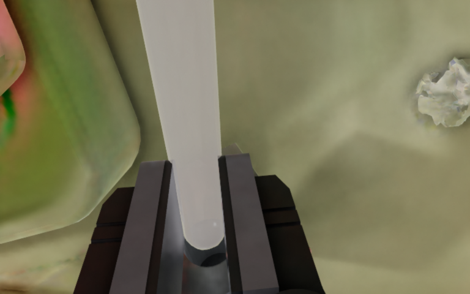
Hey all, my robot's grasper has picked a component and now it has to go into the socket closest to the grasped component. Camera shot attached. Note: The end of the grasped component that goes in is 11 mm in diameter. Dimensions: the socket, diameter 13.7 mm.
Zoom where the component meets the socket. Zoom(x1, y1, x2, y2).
zoom(110, 34, 370, 294)
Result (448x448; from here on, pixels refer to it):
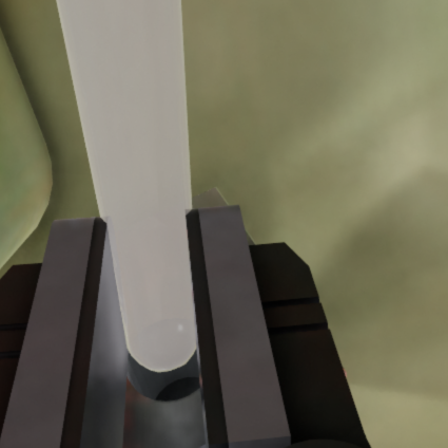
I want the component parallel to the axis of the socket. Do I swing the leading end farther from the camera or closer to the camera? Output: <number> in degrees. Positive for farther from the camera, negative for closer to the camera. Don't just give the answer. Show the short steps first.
If it were straight, the component would be seen about 30° from end-on
It's seen about 50° from end-on
Its back end leans 50 - 30 = 20° farther from the camera, so its leading end points closer to the camera
=> 20
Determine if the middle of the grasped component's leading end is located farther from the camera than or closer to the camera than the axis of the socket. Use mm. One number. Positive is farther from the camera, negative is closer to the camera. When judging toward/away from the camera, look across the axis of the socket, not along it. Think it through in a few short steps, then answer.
Leading end at (166, 362), socket at (169, 358)
Gap along the axis ≈ 6.5 mm
Pushed straight in, it lands at (174, 383)
Its miss has a component of 25.7 px closer to the camera
Scale that way ≈ 6.08 px/mm
Offset = 25.7 / 6.08 = 4.2 mm
=> -4.2
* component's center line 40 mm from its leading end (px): (131, 83)
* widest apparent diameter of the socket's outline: 92 px
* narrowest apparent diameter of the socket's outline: 80 px
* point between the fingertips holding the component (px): (155, 305)
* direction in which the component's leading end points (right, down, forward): [0.07, 0.89, 0.45]
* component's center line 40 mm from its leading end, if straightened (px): (94, 161)
